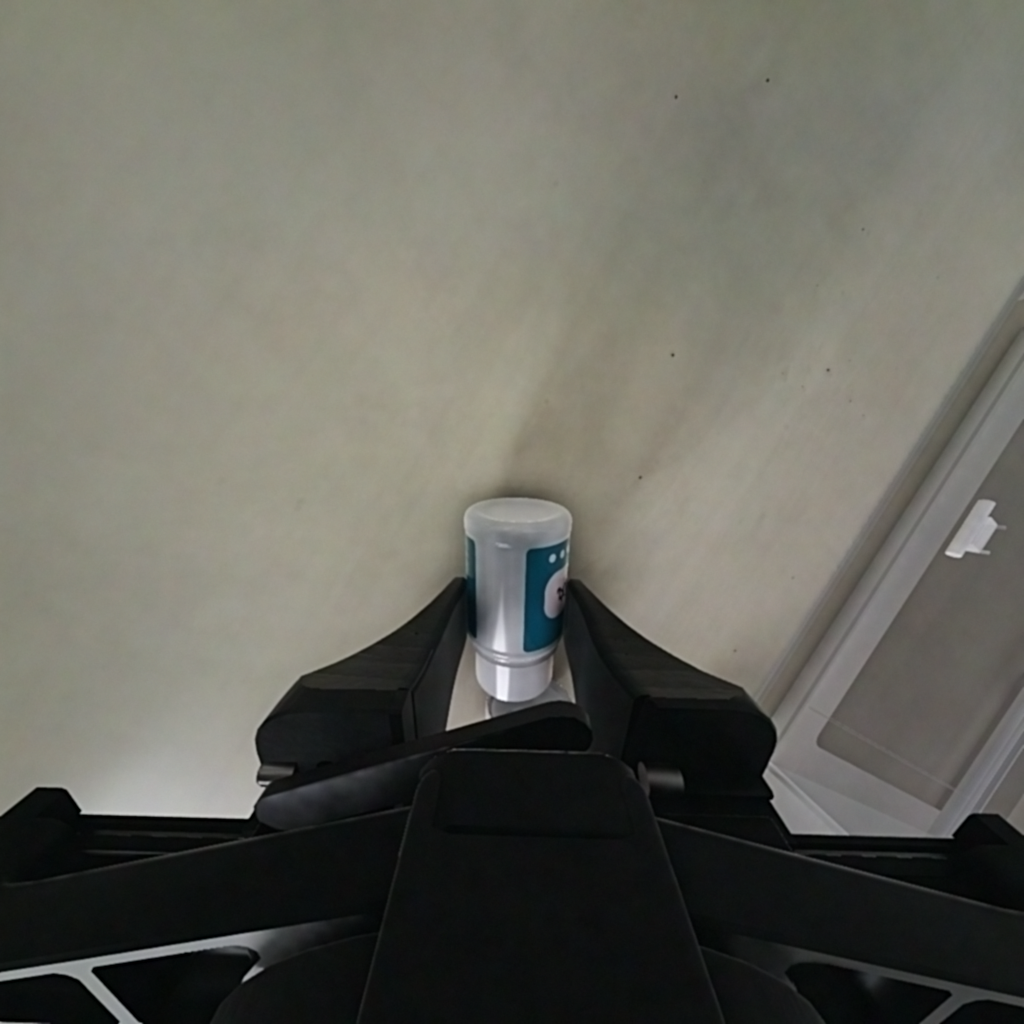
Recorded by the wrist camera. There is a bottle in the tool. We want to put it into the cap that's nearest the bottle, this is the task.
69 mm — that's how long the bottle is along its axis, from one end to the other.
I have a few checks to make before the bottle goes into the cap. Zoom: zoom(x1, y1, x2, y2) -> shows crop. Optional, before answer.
zoom(360, 460, 710, 810)
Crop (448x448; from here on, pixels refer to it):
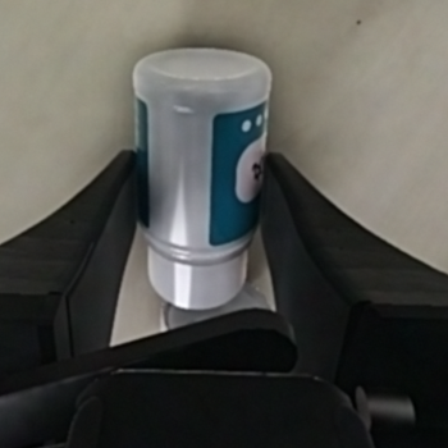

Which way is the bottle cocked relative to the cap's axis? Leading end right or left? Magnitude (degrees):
left, 0.2°

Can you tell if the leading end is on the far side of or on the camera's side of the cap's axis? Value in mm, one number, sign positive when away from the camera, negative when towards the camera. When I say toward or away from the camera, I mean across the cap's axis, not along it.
1.4

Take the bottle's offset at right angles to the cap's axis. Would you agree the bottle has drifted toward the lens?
No

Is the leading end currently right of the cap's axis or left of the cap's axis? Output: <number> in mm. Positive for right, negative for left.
-6.8

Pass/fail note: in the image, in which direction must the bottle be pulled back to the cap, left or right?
Right

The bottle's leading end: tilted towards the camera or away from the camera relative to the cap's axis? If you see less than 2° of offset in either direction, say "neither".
away

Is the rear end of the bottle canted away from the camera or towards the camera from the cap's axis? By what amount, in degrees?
towards, 6.8°

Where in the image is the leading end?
[197, 267]

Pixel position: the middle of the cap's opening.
[217, 309]

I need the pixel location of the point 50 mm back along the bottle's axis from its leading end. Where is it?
[200, 124]

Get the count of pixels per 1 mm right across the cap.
3.1

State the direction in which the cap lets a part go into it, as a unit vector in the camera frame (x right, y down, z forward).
[-0.02, 0.99, 0.16]

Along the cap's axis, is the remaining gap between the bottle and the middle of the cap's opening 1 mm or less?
no

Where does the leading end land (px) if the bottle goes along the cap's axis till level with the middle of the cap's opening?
[196, 304]

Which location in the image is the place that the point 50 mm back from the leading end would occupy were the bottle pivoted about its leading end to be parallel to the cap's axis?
[200, 117]

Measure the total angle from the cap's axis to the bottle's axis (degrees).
6.8°
